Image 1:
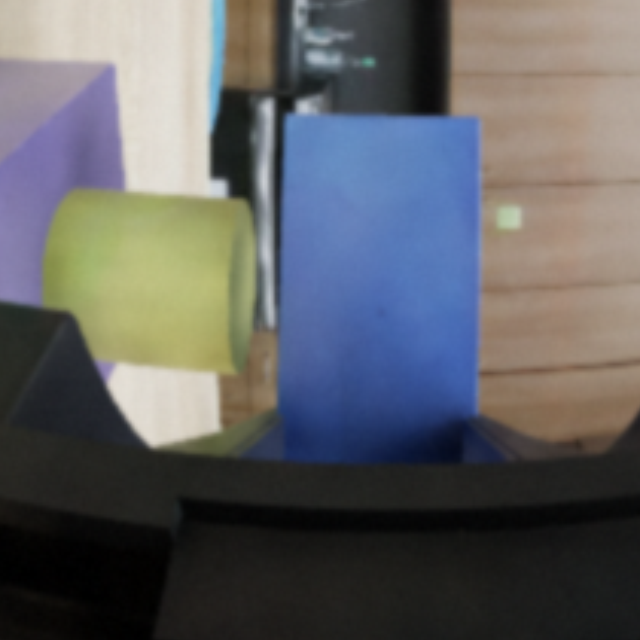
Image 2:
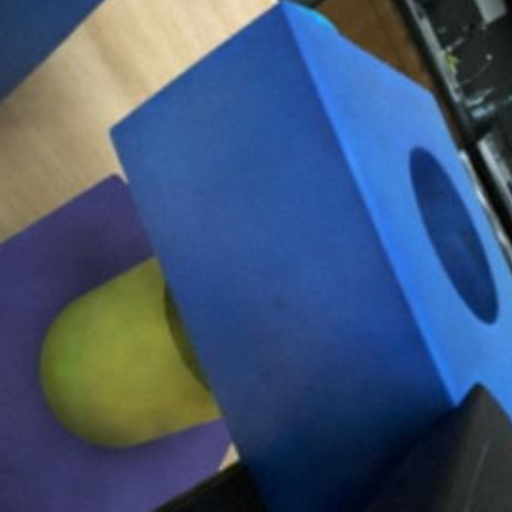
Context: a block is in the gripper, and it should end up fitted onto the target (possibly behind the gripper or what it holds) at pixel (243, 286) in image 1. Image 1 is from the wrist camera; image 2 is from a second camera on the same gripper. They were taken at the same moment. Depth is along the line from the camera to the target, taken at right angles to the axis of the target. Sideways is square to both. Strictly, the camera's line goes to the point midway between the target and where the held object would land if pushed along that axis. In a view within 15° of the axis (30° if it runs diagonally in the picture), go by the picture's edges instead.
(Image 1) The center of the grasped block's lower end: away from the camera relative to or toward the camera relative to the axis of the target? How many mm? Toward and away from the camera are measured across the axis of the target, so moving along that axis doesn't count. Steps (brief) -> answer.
Image 1: leading end at (297, 291), target at (243, 286)
Image 2: leading end at (314, 291), target at (242, 312)
Let g be the gap along the axis, d the offset away from image 1's camera, and s the offset downward in image 1
s ≈ 0.6 mm
In image 1 it looks 12.1 mm out along the axis: 0.99 g + 0.15 d = 12.1
In image 2 it looks 16.5 mm out along the axis: 0.75 g + 0.65 d - 0.08 s = 16.5
Solving: g = 10.1 mm, d = 13.8 mm
=> Away, 13.8 mm
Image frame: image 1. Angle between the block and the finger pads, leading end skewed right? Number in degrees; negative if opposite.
-90
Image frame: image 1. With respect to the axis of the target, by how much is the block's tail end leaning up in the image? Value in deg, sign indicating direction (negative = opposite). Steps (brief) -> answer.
Leading end at (297, 291)
30 mm back along its center line: (430, 293)
If it were straight, that would be at (430, 292)
The difference has a component of 1.2 px down in the image
At about 4.29 px/mm, that's 1.2 / 4.29 = 0.3 mm
Its tail end leans asin(0.3 / 30) = 1° that way, so its leading end points up in the image
=> -1
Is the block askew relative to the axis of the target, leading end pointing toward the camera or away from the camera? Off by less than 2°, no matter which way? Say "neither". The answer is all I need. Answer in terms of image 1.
neither
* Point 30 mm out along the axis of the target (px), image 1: (386, 290)
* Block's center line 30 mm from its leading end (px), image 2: (430, 243)
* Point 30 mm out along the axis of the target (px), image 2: (358, 261)
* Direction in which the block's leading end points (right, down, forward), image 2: [-0.84, 0.37, 0.40]
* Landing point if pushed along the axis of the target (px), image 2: (281, 305)
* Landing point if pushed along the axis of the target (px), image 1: (253, 289)
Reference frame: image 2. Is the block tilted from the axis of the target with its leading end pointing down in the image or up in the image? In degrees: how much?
Up, 1°
